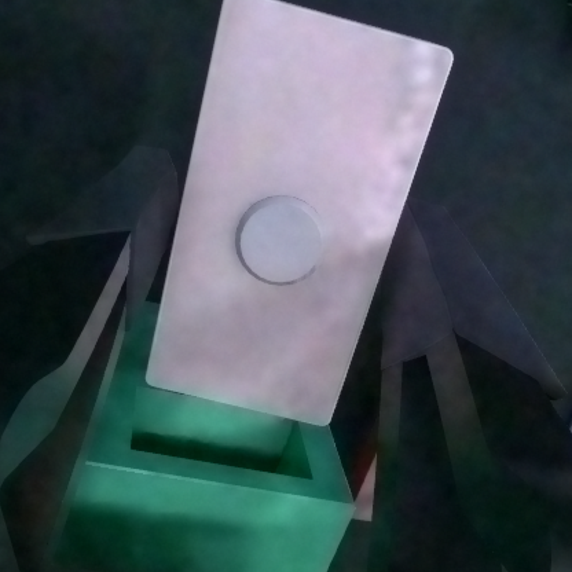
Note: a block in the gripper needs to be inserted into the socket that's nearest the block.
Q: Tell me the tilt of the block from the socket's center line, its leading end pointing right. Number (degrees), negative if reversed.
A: 1
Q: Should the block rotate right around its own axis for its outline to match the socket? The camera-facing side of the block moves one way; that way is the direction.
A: yes
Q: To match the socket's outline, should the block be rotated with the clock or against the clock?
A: against
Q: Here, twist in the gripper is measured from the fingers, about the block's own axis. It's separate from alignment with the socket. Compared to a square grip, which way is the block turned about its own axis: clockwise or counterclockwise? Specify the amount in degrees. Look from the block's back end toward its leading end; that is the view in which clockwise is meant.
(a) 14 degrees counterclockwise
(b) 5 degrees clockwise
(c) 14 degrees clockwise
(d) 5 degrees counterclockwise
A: b
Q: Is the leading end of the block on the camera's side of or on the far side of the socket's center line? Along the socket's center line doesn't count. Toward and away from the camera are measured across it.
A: camera's side
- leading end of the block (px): (238, 382)
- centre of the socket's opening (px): (221, 430)
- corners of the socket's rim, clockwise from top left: (136, 385), (296, 415), (313, 480), (130, 449)
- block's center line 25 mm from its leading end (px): (269, 275)
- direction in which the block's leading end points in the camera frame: [-0.23, 0.84, 0.48]
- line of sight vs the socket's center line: 56 degrees
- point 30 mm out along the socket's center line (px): (254, 322)
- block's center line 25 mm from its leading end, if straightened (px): (271, 276)
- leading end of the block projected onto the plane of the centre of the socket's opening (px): (215, 456)
